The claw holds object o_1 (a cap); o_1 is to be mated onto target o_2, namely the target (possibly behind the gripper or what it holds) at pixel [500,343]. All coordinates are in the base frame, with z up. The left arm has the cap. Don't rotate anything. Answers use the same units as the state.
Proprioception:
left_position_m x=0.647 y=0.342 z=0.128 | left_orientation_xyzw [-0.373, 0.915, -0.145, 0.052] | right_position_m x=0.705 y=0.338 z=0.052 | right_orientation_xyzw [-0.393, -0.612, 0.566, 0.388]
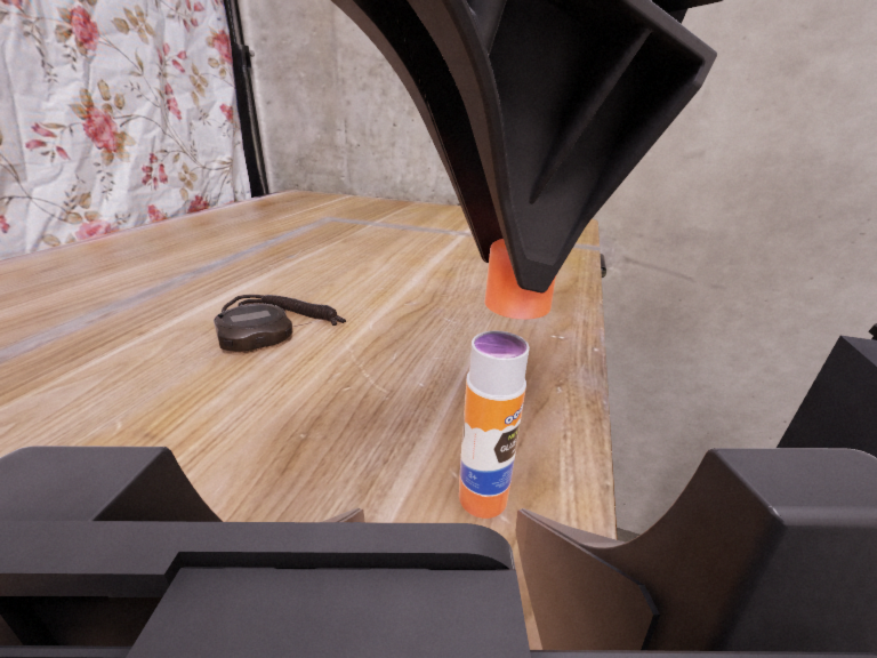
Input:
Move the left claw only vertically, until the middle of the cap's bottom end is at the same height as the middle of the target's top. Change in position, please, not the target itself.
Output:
x=0.000 y=0.000 z=-0.018
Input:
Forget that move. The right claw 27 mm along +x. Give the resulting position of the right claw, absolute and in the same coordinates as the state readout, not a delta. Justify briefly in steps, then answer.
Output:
Now at x=0.705 y=0.338 z=0.052
Move by x=0.027 y=0.000 z=0.000
x: 0.705 + 0.027 = 0.732
y: 0.338 + 0.000 = 0.338
z: 0.052 + 0.000 = 0.052
So: x=0.732 y=0.338 z=0.052
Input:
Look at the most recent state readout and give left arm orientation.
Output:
[-0.373, 0.915, -0.145, 0.052]
